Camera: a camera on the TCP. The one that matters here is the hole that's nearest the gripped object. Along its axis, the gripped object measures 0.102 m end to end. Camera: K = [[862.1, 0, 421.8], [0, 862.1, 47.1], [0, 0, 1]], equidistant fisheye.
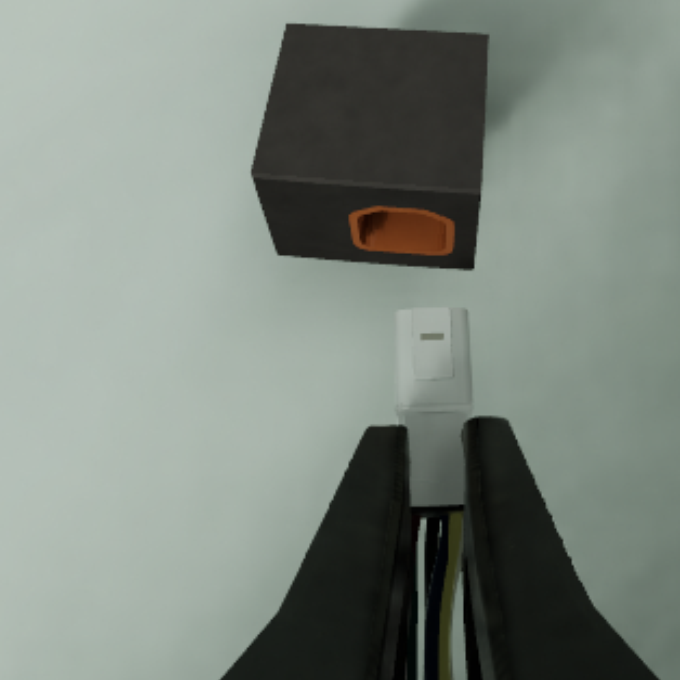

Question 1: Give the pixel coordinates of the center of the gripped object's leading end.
[431, 319]

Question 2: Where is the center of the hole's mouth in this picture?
[402, 233]

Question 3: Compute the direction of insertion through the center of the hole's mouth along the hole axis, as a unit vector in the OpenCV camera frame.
[0.08, -0.75, 0.65]

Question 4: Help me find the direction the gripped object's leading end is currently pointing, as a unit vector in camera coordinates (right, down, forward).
[-0.03, -0.77, 0.64]

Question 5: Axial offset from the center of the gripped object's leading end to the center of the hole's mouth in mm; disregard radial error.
9.5 mm

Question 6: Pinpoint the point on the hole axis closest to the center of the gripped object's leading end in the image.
[395, 298]

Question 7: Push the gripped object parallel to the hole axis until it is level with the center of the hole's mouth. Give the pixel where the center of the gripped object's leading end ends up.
[436, 257]

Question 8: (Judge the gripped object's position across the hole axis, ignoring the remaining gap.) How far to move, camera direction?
5.9 mm toward the camera.

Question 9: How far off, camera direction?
5.9 mm too far from the camera.

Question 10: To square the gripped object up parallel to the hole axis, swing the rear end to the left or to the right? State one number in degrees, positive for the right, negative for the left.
-6

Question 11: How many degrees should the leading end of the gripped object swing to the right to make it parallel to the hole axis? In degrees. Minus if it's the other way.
+6
